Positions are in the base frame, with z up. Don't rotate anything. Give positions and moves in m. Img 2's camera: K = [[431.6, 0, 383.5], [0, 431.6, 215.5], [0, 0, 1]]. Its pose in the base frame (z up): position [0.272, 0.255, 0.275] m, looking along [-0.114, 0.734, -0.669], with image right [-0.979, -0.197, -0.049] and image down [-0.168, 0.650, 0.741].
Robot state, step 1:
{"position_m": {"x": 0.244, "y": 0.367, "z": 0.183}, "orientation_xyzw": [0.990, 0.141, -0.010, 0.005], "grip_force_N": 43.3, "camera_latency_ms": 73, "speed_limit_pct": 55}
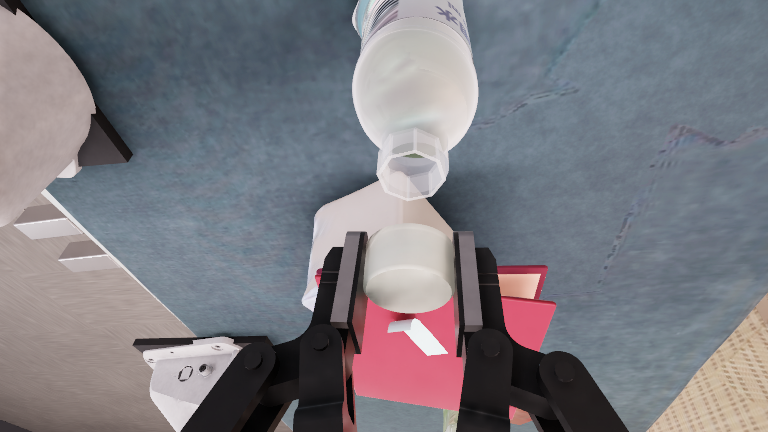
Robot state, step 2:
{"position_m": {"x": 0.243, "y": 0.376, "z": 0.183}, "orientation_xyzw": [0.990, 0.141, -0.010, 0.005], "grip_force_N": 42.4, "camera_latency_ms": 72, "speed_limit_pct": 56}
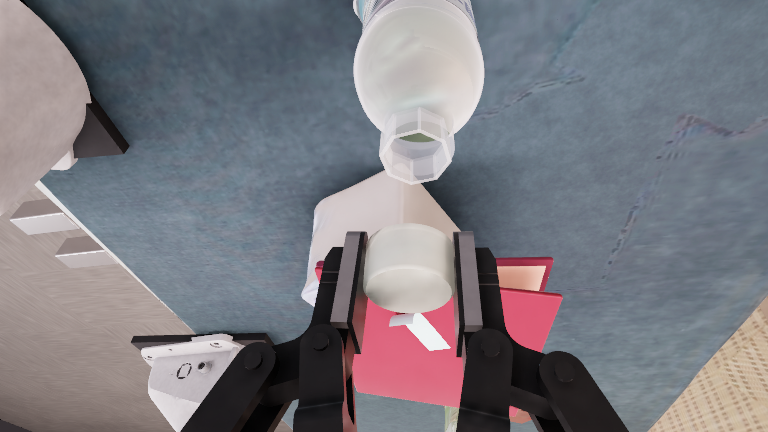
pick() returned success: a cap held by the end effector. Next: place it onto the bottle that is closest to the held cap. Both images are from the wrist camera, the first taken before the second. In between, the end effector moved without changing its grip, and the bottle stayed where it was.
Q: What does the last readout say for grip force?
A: 42.4 N
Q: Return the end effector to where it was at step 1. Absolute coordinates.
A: {"x": 0.244, "y": 0.367, "z": 0.183}
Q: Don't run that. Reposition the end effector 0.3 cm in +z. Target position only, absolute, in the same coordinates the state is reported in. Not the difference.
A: {"x": 0.243, "y": 0.376, "z": 0.186}
